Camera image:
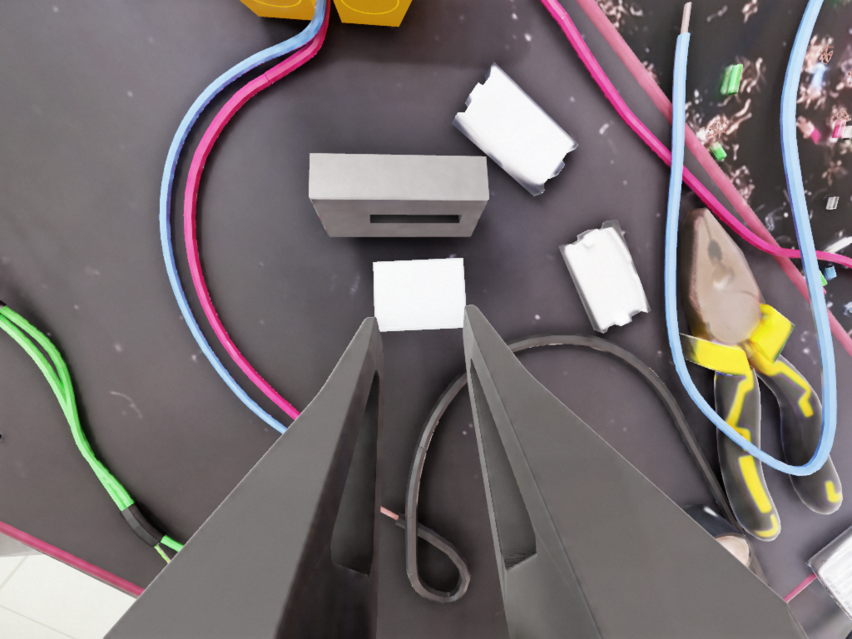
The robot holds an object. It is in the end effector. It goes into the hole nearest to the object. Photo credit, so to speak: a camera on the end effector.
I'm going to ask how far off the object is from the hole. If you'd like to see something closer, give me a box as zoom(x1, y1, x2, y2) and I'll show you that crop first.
zoom(300, 120, 530, 350)
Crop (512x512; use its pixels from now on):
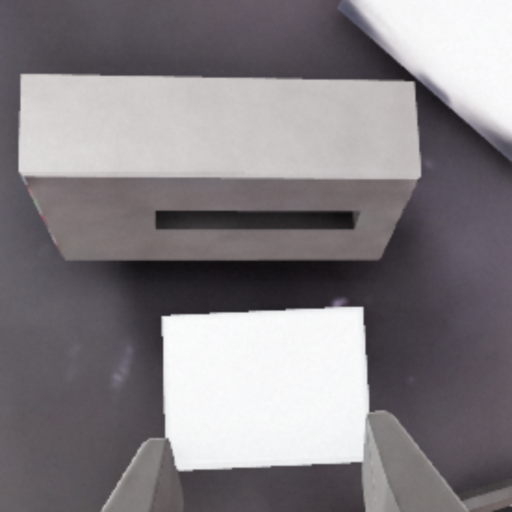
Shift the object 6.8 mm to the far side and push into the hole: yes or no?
No. Tilt the object's back end 2.1° to the near side, pivoting on its leading end. Turn it 5.1° clockwise, as seen from its back end. Then make that move, and slide it straight in.
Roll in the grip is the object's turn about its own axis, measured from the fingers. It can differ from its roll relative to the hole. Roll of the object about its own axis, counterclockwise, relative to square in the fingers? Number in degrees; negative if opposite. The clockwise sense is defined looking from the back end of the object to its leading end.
0.1
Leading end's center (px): (262, 314)
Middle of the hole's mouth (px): (256, 220)
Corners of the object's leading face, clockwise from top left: (162, 316), (362, 306), (360, 312), (165, 321)
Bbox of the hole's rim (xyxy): [152, 210, 360, 229]
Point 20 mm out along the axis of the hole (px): (260, 346)
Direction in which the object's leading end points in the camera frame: [-0.05, -0.99, 0.14]
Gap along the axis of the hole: 17.5 mm
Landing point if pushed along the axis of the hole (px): (258, 198)
